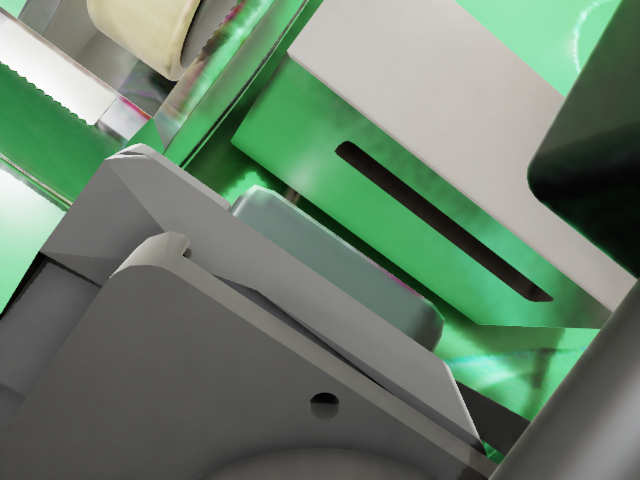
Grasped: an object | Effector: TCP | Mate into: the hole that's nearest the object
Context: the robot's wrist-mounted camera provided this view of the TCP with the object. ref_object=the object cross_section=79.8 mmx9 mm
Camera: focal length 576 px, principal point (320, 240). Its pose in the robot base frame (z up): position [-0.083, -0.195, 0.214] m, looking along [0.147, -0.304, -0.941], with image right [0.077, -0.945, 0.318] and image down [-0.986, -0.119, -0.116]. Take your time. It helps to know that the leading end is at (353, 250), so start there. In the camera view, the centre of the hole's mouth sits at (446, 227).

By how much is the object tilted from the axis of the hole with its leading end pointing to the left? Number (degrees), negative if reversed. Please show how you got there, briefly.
Leading end at (353, 250)
10 mm back along its center line: (338, 276)
If it were straight, that would be at (337, 275)
The difference has a component of 0.6 px to the right
At about 3.16 px/mm, that's 0.6 / 3.16 = 0.2 mm
Its rear end leans asin(0.2 / 10) = 1° that way, so its leading end points to the left
Final answer: 1
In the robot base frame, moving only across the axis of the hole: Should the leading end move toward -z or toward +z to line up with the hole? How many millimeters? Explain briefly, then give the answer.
Move to the right ≈ 21.4 mm, along [-0.45, -0.83, 0.32]
Move further from the camera ≈ -9.5 mm, along [-0.15, -0.28, -0.95]
z: 21.4 × 0.32 + -9.5 × -0.95 = 15.9 mm
Final answer: +z, 15.9 mm
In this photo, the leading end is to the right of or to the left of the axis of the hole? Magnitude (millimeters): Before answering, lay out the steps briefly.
Leading end at (353, 250), hole at (446, 227)
Gap along the axis ≈ 18.9 mm
Pushed straight in, it lands at (381, 203)
Its miss has a component of 67.0 px to the left
Scale that way ≈ 3.14 px/mm
Offset = 67.0 / 3.14 = 21.3 mm
Final answer: Left, 21.3 mm
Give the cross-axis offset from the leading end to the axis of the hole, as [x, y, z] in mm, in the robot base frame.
[-8.2, -15.1, 15.9]
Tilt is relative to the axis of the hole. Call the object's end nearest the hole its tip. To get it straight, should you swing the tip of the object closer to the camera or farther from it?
closer
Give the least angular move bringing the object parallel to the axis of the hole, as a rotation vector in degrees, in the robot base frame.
[-1, -2, -1]
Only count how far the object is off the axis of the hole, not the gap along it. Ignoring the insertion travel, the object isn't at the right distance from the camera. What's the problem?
It's too far from the camera.
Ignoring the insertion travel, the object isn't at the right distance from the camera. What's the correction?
Bring it closer to the camera.
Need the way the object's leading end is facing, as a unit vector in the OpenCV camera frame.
[0.50, -0.81, 0.30]
